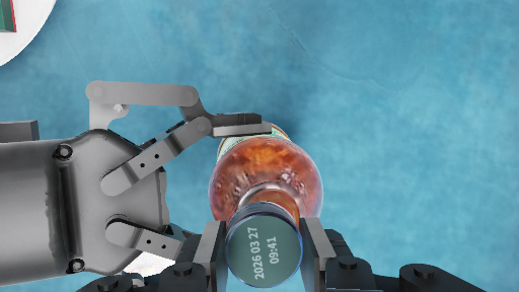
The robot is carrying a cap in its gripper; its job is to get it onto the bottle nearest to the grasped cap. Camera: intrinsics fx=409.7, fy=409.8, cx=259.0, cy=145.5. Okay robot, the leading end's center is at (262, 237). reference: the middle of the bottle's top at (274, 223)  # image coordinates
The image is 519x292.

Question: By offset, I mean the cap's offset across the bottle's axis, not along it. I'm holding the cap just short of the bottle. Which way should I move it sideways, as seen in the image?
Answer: Right.
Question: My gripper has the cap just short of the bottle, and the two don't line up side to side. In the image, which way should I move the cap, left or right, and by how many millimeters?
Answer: Right, 6.1 mm
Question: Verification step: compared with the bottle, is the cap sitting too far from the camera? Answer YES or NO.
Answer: NO
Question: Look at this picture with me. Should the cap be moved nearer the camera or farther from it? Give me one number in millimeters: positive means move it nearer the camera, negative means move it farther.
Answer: -2.7 mm
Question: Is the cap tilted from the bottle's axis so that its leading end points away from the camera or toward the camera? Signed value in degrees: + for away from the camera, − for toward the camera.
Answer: 1.2
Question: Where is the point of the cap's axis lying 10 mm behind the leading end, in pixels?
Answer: (263, 246)
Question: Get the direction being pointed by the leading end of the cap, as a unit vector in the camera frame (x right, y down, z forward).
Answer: [-0.04, -0.10, 0.99]
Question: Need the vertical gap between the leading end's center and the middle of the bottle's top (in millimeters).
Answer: 20.7
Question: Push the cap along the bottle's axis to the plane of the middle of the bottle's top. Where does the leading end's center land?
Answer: (259, 220)
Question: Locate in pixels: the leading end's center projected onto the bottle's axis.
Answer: (279, 240)
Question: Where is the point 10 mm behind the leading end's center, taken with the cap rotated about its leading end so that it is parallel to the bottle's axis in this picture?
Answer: (263, 246)
